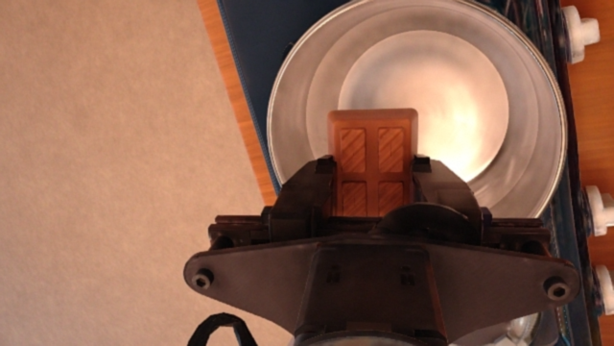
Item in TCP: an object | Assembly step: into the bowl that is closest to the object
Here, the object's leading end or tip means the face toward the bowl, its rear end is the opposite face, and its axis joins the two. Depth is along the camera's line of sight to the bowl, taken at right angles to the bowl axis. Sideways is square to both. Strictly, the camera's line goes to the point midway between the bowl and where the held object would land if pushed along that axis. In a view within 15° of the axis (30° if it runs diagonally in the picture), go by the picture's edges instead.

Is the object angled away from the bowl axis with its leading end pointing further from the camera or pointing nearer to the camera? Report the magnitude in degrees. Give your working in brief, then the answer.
Leading end at (372, 191)
10 mm back along its center line: (372, 200)
If it were straight, that would be at (366, 201)
The difference has a component of 3.6 px nearer to the camera
At about 2.28 px/mm, that's 3.6 / 2.28 = 1.6 mm
Its rear end leans asin(1.6 / 10) = 9° that way, so its leading end points further from the camera
Answer: Further, 9 deg
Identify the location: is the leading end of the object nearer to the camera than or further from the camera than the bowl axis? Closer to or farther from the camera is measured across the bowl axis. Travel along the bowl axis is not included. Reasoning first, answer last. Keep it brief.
Leading end at (372, 191), bowl at (399, 146)
Gap along the axis ≈ 7.4 mm
Pushed straight in, it lands at (376, 184)
Its miss has a component of 44.6 px further from the camera
Scale that way ≈ 2.25 px/mm
Offset = 44.6 / 2.25 = 19.8 mm
Answer: Further
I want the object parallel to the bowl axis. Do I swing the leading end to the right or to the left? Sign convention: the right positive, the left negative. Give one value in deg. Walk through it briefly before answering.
Leading end at (372, 191)
10 mm back along its center line: (372, 200)
If it were straight, that would be at (366, 201)
The difference has a component of 4.5 px to the right
At about 2.61 px/mm, that's 4.5 / 2.61 = 1.7 mm
Its rear end leans asin(1.7 / 10) = 10° that way, so its leading end points to the left
Answer: 10
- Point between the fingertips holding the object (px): (372, 187)
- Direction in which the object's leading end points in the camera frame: [0.14, -0.31, 0.94]
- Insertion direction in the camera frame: [0.36, -0.35, 0.87]
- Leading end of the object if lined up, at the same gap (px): (396, 152)
